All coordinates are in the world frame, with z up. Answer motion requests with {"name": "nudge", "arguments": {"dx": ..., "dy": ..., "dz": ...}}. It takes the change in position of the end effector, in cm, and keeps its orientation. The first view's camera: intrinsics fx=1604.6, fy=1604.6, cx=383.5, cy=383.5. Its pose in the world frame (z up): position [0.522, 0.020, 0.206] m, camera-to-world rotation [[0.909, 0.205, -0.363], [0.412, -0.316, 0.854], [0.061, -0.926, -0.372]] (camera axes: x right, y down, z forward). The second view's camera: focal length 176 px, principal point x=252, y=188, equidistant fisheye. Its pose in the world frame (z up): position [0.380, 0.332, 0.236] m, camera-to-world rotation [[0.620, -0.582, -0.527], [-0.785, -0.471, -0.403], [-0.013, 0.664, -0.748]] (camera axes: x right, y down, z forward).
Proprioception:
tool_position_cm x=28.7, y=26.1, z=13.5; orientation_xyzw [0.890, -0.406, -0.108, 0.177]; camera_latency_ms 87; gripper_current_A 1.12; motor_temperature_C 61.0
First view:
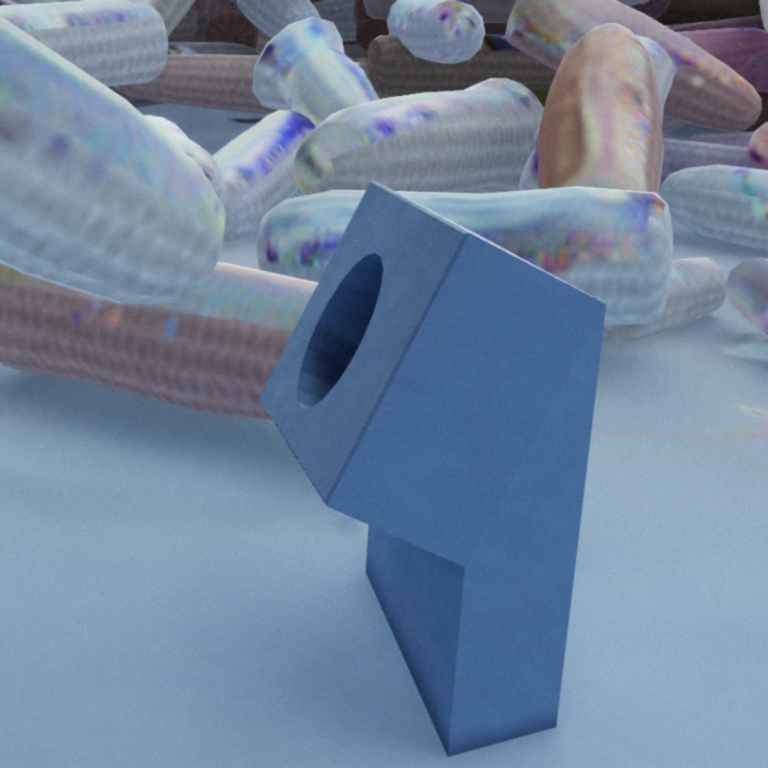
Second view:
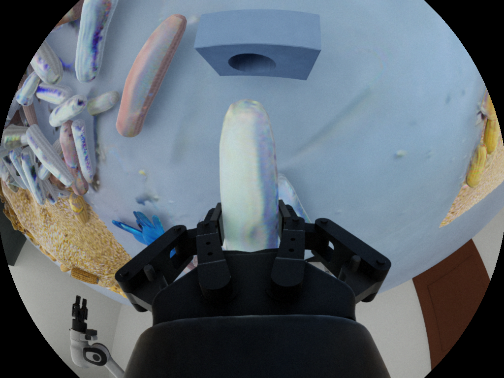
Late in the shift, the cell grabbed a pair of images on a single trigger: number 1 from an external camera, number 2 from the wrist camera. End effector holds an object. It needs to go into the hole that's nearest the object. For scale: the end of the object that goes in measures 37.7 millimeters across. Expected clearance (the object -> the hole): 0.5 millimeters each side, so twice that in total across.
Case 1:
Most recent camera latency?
87 ms
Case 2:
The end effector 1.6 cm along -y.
{"name": "nudge", "arguments": {"dx": 0.0, "dy": -1.6, "dz": 0.0}}
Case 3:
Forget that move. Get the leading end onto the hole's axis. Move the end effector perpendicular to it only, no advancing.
{"name": "nudge", "arguments": {"dx": 0.1, "dy": -0.2, "dz": 0.0}}
